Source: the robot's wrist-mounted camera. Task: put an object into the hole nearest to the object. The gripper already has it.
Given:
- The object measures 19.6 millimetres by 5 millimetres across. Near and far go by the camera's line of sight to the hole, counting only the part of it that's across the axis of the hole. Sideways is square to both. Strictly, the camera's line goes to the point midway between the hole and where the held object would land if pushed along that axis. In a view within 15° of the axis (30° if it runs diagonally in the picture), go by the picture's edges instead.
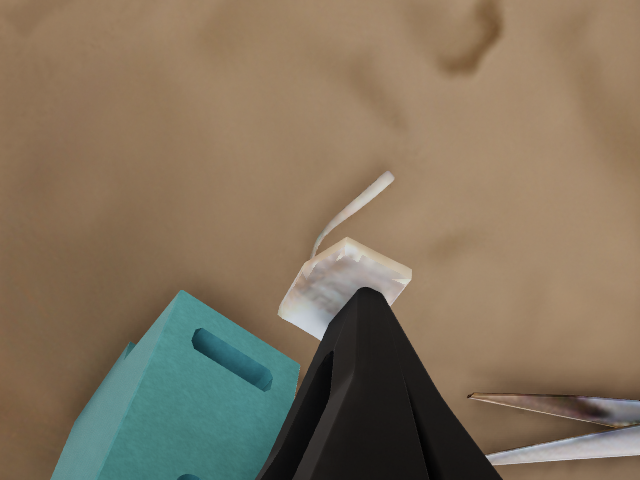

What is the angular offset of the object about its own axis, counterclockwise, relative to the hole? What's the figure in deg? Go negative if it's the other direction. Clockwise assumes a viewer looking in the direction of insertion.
5

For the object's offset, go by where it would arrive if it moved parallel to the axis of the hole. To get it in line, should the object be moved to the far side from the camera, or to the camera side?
To the far side from the camera, 9.0 mm.

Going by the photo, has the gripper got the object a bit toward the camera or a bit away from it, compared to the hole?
A bit toward the camera, 9.0 mm.

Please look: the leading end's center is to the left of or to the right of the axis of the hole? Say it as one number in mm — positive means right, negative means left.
6.1

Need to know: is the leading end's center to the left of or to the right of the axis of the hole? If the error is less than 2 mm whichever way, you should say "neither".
right

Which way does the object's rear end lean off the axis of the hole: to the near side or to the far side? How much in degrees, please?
10 deg to the near side

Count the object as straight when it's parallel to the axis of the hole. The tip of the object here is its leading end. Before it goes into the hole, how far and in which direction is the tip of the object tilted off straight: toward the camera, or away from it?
10° away from the camera

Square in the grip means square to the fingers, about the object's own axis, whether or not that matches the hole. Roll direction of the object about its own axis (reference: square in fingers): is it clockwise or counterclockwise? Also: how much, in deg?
3 deg clockwise
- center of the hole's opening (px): (233, 359)
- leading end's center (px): (303, 324)
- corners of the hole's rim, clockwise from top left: (197, 324), (274, 372), (269, 394), (189, 345)
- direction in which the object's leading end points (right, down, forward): [-0.58, 0.54, 0.61]
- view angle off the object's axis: 47 deg
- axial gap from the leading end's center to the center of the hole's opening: 26.8 mm
